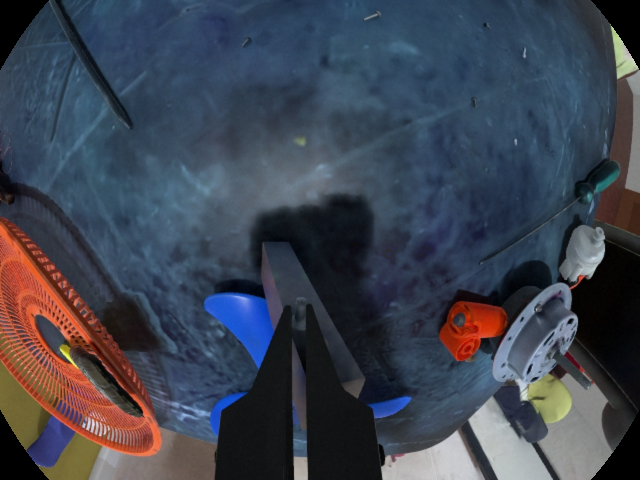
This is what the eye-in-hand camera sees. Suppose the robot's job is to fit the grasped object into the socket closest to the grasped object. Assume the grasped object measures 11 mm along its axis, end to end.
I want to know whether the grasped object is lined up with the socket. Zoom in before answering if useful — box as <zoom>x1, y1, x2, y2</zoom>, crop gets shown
<zoom>260, 270, 360, 370</zoom>
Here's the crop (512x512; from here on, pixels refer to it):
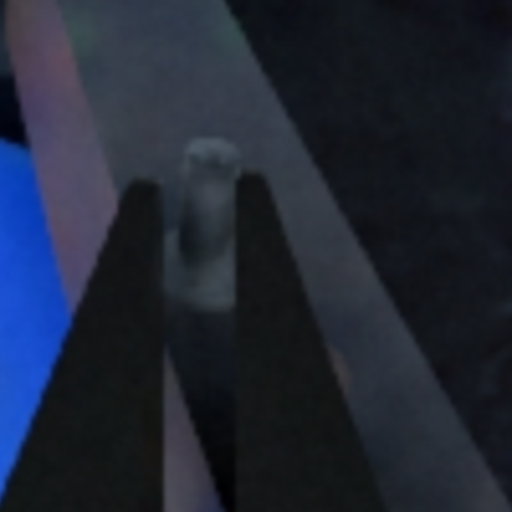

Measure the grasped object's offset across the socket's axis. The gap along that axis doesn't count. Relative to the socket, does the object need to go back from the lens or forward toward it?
Forward toward the lens, 3.8 mm.

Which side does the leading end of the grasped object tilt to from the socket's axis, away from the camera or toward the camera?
Away

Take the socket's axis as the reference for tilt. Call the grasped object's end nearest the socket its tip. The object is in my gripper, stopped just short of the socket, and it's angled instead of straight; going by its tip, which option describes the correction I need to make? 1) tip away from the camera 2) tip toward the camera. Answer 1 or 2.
2

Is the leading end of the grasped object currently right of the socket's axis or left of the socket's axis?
Left

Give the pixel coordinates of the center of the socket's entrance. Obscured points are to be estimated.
(293, 372)

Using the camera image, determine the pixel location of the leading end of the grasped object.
(197, 289)

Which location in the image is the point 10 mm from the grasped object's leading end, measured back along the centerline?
(213, 162)

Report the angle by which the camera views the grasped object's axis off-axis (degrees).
45°

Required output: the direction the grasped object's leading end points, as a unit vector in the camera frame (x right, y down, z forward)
[-0.14, 0.90, 0.42]

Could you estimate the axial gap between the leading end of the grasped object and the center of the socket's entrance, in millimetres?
2.2 mm

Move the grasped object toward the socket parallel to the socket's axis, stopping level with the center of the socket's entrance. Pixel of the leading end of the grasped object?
(194, 316)
